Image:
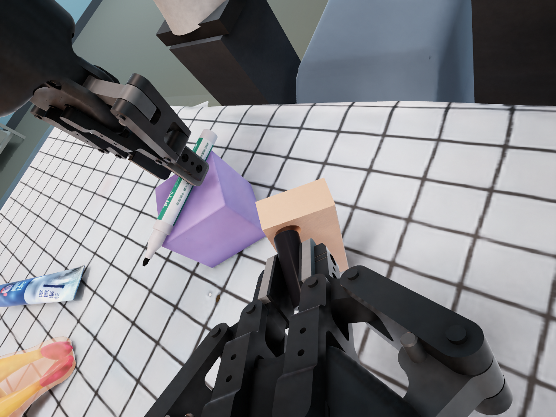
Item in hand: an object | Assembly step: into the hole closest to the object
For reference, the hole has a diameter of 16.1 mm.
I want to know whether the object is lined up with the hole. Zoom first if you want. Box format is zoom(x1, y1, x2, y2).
zoom(230, 190, 350, 310)
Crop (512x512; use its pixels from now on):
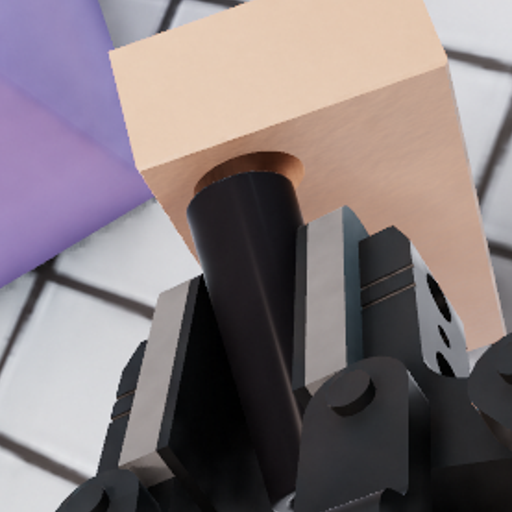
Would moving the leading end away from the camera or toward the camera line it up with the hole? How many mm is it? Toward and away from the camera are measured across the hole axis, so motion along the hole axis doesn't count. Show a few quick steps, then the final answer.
Leading end at (239, 199), hole at (249, 183)
Gap along the axis ≈ 5.2 mm
Pushed straight in, it lands at (230, 167)
Its miss has a component of 20.7 px toward the camera
Scale that way ≈ 3.65 px/mm
Offset = 20.7 / 3.65 = 5.7 mm
Answer: away, 5.7 mm
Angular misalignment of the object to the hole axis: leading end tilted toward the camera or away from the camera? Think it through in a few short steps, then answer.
If it were straight, the object would be seen about 61° from end-on
It's seen about 62° from end-on
Its tail end leans 62 - 61 = 1° away from the camera, so its leading end points toward the camera
Answer: toward
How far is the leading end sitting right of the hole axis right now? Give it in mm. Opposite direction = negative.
-1.9
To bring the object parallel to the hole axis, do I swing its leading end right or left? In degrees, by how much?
0 deg
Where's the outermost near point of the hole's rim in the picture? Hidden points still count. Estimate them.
(241, 155)
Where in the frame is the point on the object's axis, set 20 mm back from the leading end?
(278, 333)
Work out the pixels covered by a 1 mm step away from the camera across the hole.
3.6
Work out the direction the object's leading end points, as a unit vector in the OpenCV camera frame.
[-0.24, -0.81, 0.54]
